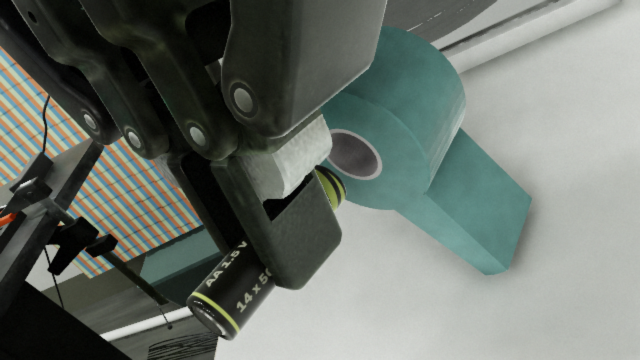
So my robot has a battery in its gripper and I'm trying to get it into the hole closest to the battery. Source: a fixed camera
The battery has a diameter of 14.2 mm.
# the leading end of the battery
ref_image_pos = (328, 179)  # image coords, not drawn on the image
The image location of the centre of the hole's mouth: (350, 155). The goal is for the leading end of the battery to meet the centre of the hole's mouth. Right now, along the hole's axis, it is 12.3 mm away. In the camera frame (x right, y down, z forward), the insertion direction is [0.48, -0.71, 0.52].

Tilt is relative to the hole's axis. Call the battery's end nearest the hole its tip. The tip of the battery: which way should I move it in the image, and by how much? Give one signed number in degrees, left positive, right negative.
5°
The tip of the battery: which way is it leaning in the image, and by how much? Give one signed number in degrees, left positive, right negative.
-5°
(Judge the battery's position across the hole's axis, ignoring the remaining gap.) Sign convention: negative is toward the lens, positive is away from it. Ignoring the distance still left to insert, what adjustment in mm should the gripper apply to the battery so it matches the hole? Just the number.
1
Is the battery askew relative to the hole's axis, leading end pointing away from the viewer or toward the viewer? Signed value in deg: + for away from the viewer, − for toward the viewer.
1
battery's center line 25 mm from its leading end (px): (276, 242)
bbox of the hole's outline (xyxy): [324, 132, 377, 176]
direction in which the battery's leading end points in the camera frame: [0.55, -0.64, 0.53]
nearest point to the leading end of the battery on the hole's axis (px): (331, 184)
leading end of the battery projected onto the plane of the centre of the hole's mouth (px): (348, 150)
